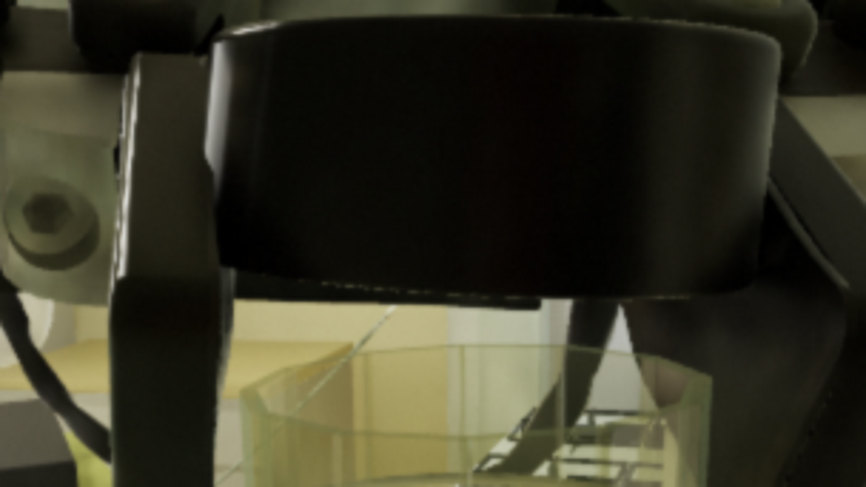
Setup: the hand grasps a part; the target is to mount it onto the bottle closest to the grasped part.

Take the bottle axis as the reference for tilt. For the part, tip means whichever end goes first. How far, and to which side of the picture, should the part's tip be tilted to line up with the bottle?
6° to the right
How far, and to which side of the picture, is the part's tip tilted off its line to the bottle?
6° to the left
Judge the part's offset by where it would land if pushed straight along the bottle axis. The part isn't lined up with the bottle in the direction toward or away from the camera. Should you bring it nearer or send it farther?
Nearer
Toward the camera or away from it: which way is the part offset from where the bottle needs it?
Away
